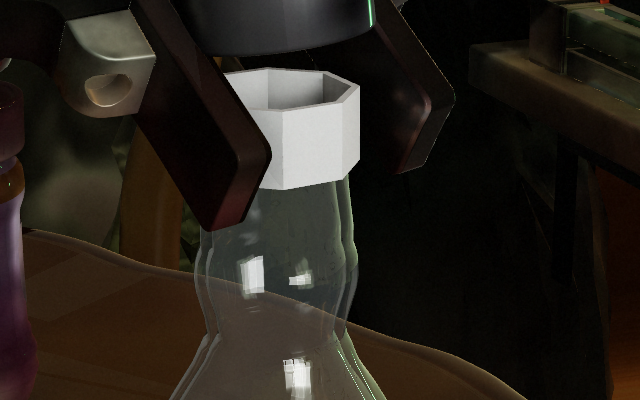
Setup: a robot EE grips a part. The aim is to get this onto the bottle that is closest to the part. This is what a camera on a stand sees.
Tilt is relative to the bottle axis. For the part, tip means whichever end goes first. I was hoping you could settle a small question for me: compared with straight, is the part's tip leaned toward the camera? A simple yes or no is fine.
Yes
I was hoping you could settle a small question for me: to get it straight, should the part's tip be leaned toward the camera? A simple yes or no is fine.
No
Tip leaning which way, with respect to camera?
Toward the camera.
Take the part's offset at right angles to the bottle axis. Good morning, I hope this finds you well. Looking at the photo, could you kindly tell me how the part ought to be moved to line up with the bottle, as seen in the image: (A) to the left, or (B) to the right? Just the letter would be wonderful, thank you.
A
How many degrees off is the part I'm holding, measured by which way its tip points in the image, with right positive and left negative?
6°
